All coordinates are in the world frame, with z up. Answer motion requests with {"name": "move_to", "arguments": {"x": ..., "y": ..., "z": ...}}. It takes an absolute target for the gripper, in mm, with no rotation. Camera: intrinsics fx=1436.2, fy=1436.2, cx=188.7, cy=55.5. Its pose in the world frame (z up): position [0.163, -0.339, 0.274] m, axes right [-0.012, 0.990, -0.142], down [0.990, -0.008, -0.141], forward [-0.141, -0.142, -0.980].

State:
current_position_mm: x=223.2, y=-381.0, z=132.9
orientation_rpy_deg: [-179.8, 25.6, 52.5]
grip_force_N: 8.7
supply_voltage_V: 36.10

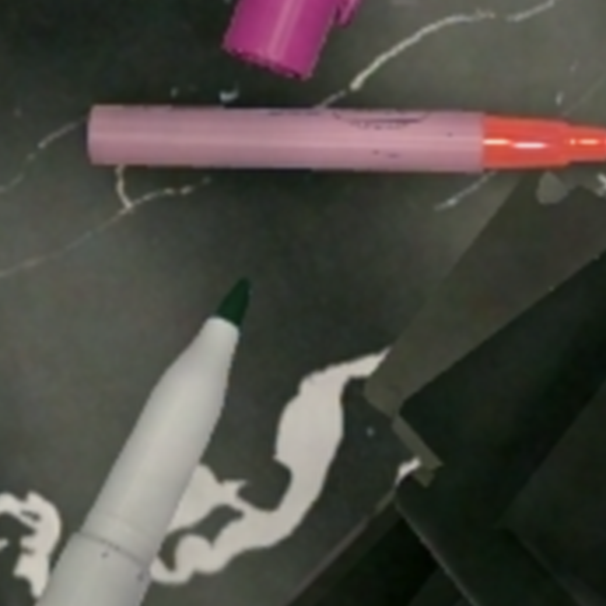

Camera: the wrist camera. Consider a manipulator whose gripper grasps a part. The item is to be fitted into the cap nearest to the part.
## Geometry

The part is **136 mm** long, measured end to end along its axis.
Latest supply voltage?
36.10 V
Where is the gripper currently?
x=223.2, y=-381.0, z=132.9
